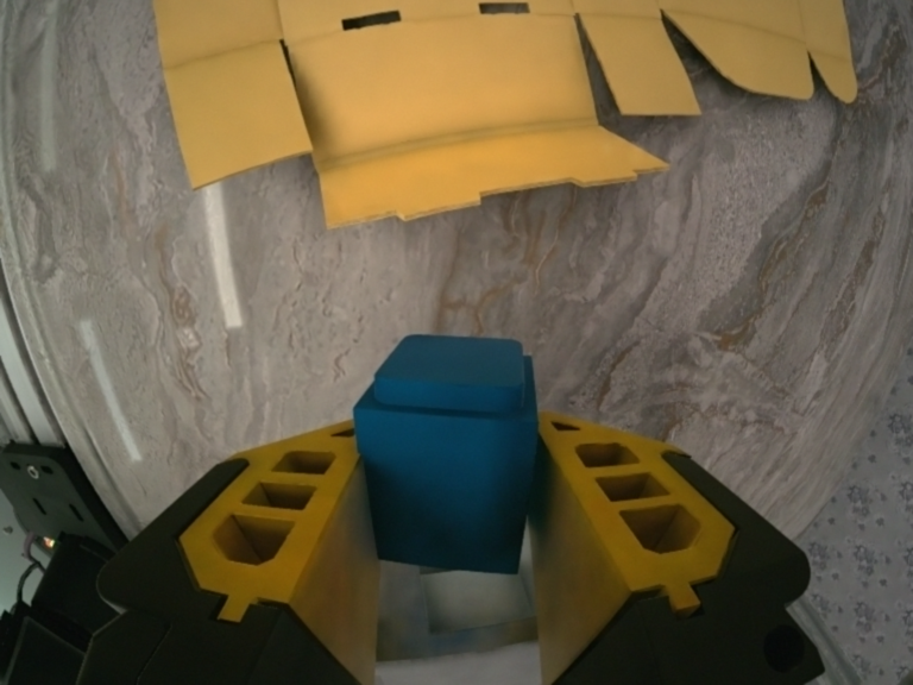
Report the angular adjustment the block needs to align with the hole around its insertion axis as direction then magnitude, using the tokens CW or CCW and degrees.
CCW 17
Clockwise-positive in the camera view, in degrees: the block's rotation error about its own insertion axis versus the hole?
17°
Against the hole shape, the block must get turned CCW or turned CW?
CCW
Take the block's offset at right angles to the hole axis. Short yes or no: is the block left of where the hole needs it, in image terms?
Yes
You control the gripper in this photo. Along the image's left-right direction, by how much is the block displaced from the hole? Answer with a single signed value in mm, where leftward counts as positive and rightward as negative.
+8.0 mm
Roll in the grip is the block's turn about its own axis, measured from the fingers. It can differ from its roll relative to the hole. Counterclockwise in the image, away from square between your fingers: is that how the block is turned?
No
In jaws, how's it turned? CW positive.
+8°
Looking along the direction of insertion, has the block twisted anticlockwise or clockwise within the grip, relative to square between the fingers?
clockwise
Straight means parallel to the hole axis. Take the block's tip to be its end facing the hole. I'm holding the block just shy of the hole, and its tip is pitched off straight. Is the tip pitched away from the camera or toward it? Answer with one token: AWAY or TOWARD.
TOWARD
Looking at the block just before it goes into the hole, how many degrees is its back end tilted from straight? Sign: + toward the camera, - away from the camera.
-8°
